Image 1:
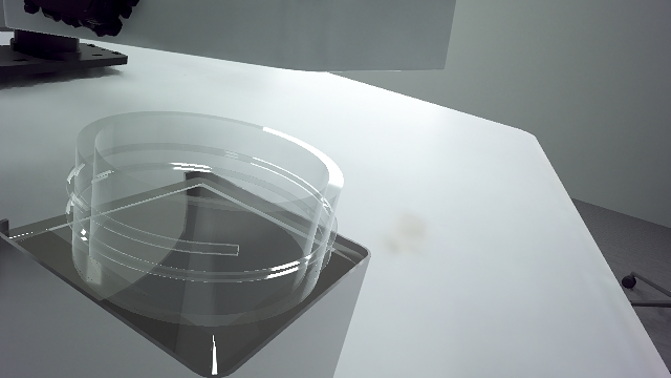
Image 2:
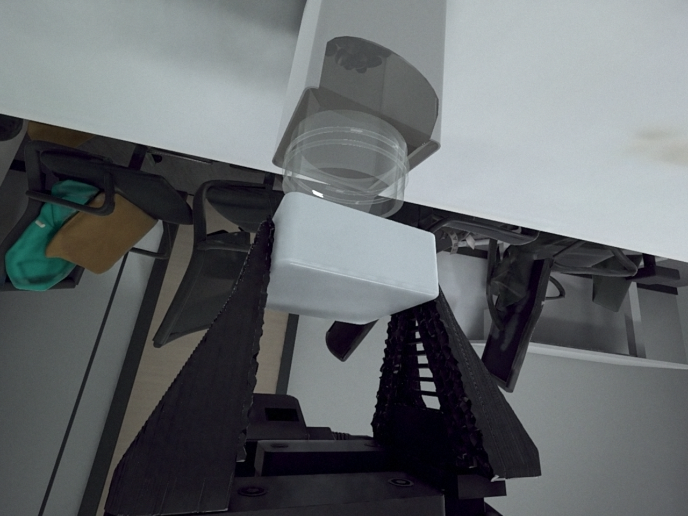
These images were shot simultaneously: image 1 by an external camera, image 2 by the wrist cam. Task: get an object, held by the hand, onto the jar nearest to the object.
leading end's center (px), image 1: [254, 51]
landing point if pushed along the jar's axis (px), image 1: [236, 156]
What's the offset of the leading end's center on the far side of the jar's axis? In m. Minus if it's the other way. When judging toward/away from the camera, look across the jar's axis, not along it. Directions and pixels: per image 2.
0.0033
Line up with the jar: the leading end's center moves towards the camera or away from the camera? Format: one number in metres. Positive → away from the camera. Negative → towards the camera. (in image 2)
-0.0033
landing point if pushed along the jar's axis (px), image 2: [342, 200]
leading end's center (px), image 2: [336, 246]
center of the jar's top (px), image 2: [342, 197]
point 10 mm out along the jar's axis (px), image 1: [228, 104]
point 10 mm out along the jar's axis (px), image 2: [339, 218]
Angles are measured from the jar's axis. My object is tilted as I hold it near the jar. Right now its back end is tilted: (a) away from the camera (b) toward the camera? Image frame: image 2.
b
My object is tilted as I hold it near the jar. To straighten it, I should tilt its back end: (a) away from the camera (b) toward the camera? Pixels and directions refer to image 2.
a
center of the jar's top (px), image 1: [220, 152]
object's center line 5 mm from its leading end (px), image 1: [256, 23]
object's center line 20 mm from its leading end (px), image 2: [333, 291]
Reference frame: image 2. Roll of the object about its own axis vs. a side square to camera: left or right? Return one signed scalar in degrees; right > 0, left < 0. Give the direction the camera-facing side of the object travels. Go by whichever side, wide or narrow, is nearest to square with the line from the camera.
22
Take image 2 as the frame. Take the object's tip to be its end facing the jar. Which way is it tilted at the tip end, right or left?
left
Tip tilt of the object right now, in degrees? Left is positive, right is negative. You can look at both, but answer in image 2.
+3°
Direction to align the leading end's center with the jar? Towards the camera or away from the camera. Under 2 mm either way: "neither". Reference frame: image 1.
neither
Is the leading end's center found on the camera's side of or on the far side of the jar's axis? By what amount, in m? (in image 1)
camera's side, 0.0007 m
